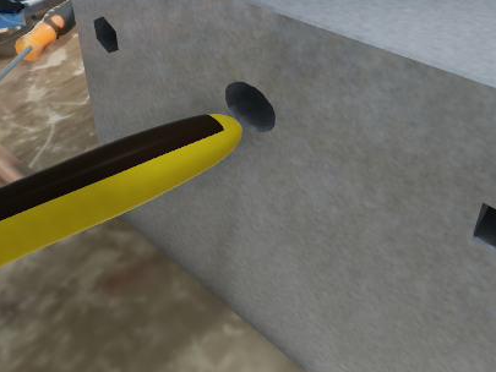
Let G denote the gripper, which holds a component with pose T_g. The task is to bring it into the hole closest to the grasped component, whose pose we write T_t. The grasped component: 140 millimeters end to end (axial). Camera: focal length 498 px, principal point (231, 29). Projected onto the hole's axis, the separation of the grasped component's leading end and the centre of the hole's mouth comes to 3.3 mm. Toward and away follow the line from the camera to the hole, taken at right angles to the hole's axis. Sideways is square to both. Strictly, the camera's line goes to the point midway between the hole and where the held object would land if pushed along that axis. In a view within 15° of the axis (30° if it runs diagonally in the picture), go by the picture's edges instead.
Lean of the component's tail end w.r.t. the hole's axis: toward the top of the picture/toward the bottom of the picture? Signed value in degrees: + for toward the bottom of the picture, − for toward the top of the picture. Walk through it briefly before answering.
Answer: Leading end at (235, 125)
30 mm back along its center line: (89, 187)
If it were straight, that would be at (103, 225)
The difference has a component of 38.3 px toward the top of the picture
At about 6.77 px/mm, that's 38.3 / 6.77 = 5.7 mm
Its tail end leans asin(5.7 / 30) = 11° that way, so its leading end points toward the bottom of the picture
Answer: -11
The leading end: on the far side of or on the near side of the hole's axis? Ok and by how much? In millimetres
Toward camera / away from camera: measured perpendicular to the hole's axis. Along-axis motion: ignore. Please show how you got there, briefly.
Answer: Leading end at (235, 125), hole at (249, 107)
Gap along the axis ≈ 3.3 mm
Pushed straight in, it lands at (246, 117)
Its miss has a component of 8.8 px to the far side
Scale that way ≈ 3.2 px/mm
Offset = 8.8 / 3.2 = 2.8 mm
Answer: 2.8 mm to the far side
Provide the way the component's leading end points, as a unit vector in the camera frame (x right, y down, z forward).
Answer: [0.73, -0.18, 0.66]
